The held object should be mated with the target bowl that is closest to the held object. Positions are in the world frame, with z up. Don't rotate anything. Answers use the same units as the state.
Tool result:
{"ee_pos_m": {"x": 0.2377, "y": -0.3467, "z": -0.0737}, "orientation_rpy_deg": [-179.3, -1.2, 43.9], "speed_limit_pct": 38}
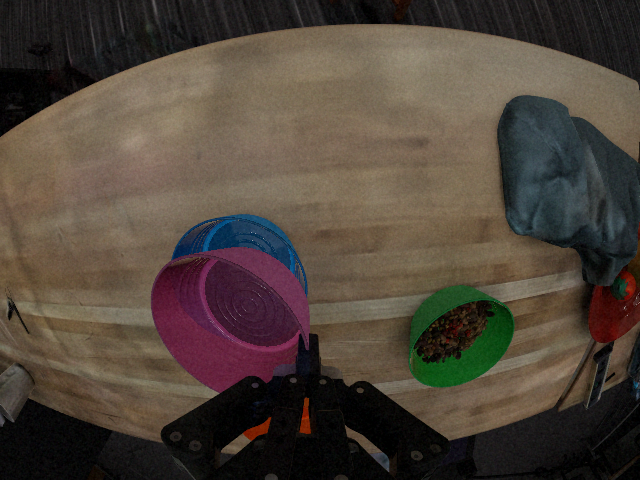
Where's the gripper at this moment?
{"x": 0.2377, "y": -0.3467, "z": -0.0737}
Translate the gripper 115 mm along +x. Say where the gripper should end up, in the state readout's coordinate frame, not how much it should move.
{"x": 0.3527, "y": -0.3467, "z": -0.0737}
